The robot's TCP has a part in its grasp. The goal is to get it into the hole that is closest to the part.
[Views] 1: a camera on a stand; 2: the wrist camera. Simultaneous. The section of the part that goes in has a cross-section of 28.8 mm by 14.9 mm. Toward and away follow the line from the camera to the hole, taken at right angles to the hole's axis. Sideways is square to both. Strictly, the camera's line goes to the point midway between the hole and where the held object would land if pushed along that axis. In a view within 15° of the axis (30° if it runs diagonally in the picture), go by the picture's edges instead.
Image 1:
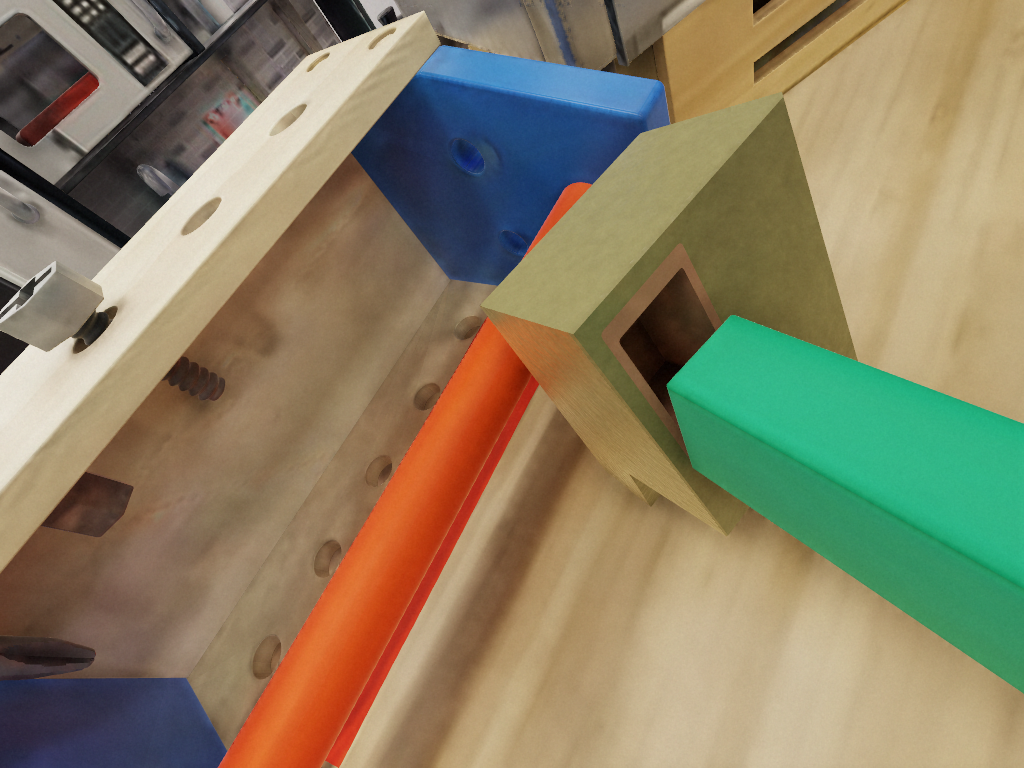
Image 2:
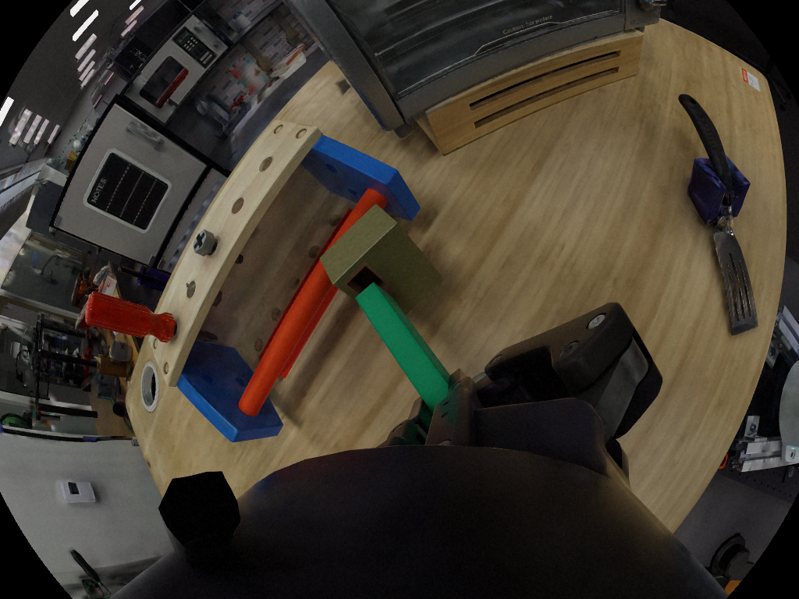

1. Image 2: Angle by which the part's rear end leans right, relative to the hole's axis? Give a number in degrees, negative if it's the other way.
1
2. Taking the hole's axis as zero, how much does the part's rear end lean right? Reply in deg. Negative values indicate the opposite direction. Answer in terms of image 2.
1
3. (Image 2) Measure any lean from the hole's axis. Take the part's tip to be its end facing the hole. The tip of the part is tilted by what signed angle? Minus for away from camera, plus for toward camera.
+15°
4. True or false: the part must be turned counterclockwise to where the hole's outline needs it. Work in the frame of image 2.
True
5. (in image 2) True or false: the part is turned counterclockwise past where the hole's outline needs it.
False
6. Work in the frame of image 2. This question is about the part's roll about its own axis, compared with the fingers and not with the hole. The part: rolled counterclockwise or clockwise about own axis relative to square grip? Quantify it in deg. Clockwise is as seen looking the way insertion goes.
Clockwise, 1°
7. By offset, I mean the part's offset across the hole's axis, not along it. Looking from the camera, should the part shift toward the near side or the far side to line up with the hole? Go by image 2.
Near side
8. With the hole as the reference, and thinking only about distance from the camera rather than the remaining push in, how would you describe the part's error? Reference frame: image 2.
Further from the camera than the target
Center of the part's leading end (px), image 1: (708, 399)
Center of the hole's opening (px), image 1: (687, 365)
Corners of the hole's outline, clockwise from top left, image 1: (682, 266), (743, 384), (692, 447), (617, 340)
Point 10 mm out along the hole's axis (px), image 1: (740, 380)
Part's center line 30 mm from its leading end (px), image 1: (928, 520)
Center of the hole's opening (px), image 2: (370, 287)
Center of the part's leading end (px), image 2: (374, 297)
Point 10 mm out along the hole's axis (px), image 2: (376, 296)
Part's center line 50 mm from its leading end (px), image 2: (419, 360)
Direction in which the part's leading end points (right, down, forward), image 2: [-0.53, -0.71, 0.46]
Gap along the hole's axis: 4.2 mm
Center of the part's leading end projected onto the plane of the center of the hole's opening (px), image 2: (371, 293)
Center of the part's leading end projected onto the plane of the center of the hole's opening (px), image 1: (688, 392)
